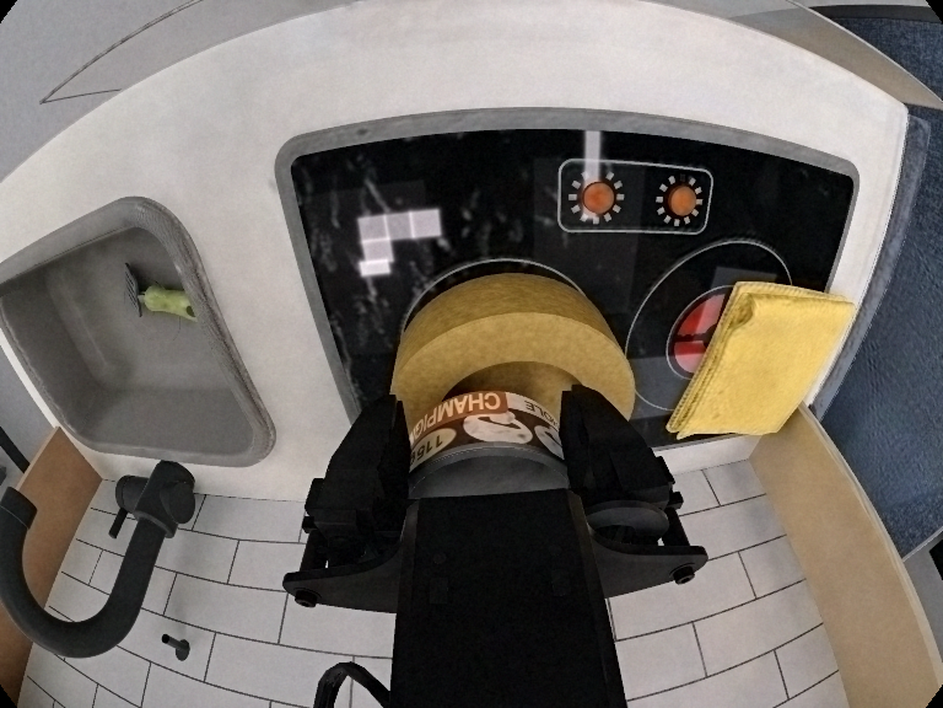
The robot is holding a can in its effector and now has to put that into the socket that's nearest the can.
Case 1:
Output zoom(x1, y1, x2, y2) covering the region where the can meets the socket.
zoom(280, 230, 660, 610)
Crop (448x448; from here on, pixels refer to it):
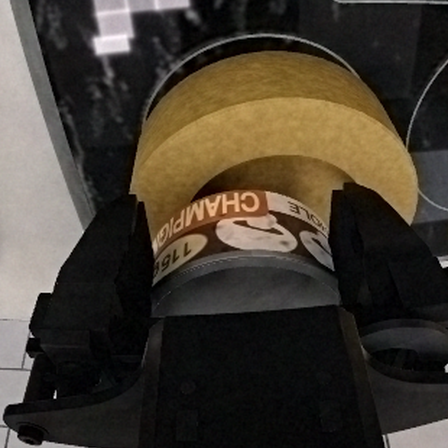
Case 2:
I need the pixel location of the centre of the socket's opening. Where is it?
[276, 227]
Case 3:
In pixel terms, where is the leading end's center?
[242, 264]
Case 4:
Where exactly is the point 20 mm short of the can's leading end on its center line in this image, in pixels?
[246, 308]
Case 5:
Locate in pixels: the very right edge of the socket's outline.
[365, 215]
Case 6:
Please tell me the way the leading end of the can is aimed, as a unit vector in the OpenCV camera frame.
[-0.02, -0.50, 0.87]
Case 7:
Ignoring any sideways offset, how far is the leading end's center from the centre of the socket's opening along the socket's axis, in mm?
11.5 mm
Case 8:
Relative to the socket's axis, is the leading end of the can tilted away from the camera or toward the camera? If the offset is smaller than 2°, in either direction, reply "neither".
Away
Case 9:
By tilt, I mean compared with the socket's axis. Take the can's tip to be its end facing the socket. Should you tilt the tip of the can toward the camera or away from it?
toward
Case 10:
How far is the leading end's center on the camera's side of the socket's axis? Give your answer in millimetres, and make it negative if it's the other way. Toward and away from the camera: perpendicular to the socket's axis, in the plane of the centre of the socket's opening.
-4.3
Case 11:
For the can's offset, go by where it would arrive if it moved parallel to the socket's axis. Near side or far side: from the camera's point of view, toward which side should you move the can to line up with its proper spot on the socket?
Near side
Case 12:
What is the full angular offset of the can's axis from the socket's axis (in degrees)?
7°
